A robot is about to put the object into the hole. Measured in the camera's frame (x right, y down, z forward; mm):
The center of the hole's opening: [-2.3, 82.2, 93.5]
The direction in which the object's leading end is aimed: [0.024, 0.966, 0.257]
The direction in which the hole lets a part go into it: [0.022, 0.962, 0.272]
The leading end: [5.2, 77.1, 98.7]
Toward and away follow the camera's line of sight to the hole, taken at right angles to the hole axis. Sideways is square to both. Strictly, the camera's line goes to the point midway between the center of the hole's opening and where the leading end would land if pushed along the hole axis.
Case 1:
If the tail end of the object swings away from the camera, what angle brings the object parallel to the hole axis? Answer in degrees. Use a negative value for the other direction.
-1
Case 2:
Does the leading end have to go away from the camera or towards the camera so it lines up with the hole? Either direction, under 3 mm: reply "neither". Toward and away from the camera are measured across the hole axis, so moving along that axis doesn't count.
towards
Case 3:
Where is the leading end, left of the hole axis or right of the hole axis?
right
